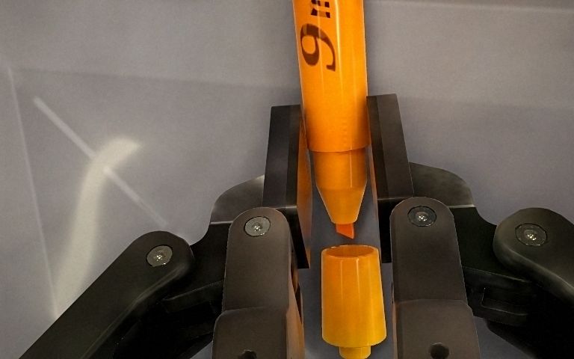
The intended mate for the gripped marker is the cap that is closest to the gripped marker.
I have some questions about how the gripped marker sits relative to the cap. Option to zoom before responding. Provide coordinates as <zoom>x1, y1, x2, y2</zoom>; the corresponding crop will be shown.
<zoom>260, 90, 450, 280</zoom>
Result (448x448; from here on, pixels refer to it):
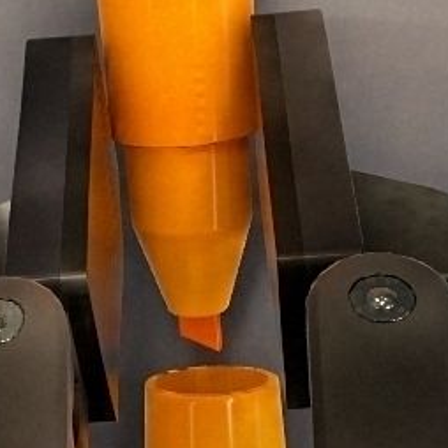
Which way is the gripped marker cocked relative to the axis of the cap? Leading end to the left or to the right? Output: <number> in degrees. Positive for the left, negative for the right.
-1.1
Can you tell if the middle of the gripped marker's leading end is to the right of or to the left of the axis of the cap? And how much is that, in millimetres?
0 mm
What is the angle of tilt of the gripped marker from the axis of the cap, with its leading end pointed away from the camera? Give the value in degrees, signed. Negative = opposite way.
+8.7
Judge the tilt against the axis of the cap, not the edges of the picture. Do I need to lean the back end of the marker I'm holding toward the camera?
No.
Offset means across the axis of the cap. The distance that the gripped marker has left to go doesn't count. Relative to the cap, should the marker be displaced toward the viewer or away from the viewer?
Away from the viewer
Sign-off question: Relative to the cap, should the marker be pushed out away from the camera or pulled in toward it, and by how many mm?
Out away from the camera, 2 mm
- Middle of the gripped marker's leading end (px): [206, 348]
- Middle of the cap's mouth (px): [211, 380]
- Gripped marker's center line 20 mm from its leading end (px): [194, 184]
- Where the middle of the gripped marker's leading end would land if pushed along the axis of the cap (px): [208, 384]
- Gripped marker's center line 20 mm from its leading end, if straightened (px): [197, 179]
